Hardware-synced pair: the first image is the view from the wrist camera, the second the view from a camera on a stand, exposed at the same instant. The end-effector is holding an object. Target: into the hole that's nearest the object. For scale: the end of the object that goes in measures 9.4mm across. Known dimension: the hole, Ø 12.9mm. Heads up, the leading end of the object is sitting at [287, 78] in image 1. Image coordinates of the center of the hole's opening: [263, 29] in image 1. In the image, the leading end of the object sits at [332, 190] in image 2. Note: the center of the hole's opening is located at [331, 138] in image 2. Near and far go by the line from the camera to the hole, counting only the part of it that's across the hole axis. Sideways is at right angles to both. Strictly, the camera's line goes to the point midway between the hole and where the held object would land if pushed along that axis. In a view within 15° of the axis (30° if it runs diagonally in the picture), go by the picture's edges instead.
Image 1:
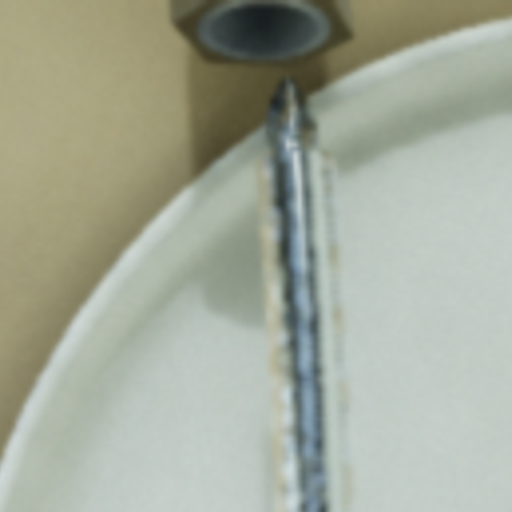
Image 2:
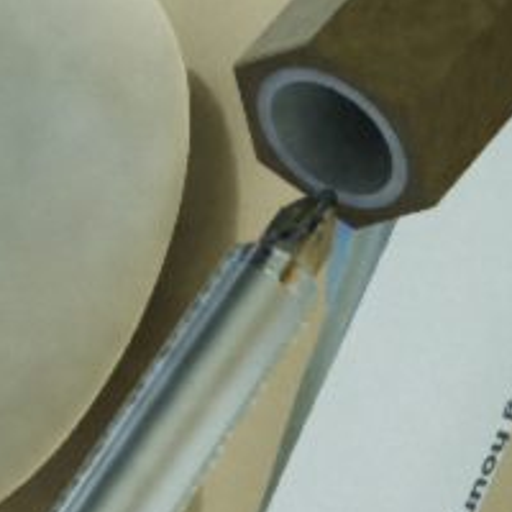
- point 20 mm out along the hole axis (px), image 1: [275, 170]
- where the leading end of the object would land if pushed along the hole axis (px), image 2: [366, 151]
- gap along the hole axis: 0.0056 m
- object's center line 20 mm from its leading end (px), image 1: [299, 227]
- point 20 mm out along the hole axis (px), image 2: [208, 278]
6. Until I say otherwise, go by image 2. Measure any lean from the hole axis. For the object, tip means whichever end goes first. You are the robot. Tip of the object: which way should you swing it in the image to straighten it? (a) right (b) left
a
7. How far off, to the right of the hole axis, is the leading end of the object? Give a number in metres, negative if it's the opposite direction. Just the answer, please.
0.0031
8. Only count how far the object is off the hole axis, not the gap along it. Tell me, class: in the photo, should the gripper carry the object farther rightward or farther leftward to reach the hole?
It should carry it farther leftward.
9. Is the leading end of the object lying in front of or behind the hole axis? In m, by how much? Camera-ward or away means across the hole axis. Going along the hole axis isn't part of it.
0.0020 m in front
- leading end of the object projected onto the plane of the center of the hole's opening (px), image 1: [284, 40]
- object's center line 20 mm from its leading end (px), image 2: [226, 348]
